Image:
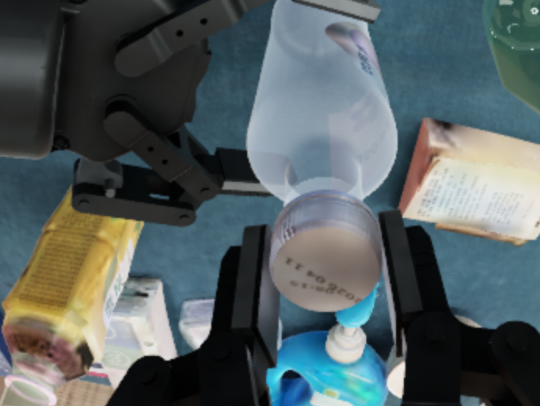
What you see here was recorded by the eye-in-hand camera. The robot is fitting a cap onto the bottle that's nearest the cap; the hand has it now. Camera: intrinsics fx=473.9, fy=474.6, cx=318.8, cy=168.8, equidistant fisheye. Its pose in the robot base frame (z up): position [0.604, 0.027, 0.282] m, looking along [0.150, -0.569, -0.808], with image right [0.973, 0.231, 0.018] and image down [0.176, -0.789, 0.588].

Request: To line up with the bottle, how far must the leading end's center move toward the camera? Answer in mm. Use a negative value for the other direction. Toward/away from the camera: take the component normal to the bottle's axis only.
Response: 4.9
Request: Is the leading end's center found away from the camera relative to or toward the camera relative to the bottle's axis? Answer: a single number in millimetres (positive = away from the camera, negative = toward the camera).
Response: 4.9
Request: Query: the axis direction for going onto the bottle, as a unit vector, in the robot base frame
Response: [0.00, 0.00, -1.00]
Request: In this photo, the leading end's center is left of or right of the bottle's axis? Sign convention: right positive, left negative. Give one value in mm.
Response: 0.4
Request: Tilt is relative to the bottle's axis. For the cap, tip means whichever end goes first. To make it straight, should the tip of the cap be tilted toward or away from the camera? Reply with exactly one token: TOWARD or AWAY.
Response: TOWARD
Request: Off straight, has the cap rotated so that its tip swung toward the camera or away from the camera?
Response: Away from the camera
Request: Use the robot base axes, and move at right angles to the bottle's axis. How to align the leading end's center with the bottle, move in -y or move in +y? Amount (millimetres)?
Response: +y, 4.6 mm
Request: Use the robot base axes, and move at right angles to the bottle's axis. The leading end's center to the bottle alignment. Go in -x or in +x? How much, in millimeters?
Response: -x, 1.7 mm
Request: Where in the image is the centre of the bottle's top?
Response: (323, 208)
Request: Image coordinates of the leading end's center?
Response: (326, 237)
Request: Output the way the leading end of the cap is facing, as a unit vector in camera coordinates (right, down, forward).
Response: [0.01, -0.42, 0.91]
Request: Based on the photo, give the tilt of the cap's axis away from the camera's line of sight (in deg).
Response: 32.8°
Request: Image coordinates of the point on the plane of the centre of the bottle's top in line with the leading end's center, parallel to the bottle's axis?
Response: (325, 220)
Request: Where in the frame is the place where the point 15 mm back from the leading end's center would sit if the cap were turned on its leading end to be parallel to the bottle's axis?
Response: (327, 273)
